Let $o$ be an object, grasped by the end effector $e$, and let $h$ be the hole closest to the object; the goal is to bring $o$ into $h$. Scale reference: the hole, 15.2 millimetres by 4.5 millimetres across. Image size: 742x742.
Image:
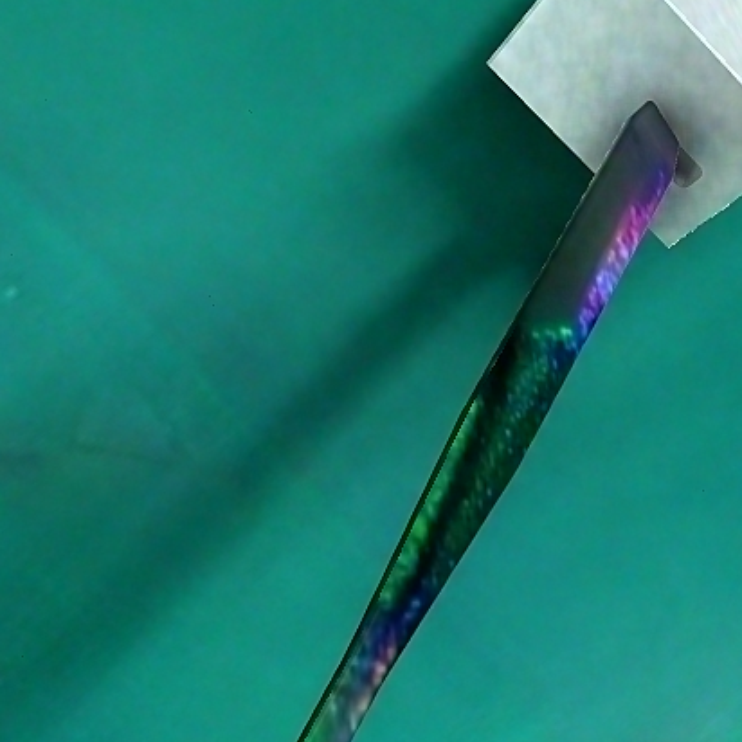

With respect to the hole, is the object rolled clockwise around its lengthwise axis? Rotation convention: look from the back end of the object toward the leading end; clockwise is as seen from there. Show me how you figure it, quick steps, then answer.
Across its leading end, its midline runs from (646, 100) to (677, 150)
Matched to the hole, that would run from (640, 103) to (682, 147)
So it's rolled about 11° clockwise
Answer: yes

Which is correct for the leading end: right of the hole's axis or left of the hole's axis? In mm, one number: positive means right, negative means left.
-2.6

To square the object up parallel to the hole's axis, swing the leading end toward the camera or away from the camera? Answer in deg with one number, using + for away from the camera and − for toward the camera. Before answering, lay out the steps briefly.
If it were straight, the object would be seen about 25° from end-on
It's seen about 28° from end-on
Its back end leans 28 - 25 = 3° away from the camera, so its leading end points toward the camera
Answer: 3

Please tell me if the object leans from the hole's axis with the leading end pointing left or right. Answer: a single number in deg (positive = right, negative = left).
0

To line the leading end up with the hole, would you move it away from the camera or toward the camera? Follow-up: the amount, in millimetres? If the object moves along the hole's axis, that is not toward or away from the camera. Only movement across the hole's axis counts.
away, 4.3 mm

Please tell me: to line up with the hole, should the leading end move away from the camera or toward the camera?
away

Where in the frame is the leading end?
(662, 125)

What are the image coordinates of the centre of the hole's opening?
(665, 152)

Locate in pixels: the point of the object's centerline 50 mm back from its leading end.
(563, 305)

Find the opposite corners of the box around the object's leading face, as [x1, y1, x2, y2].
[643, 98, 680, 151]

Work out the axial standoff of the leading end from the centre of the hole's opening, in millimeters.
1.1 mm

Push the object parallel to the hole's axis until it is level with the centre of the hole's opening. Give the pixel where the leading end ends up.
(663, 122)

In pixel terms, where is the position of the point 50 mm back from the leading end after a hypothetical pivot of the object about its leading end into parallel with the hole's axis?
(575, 288)
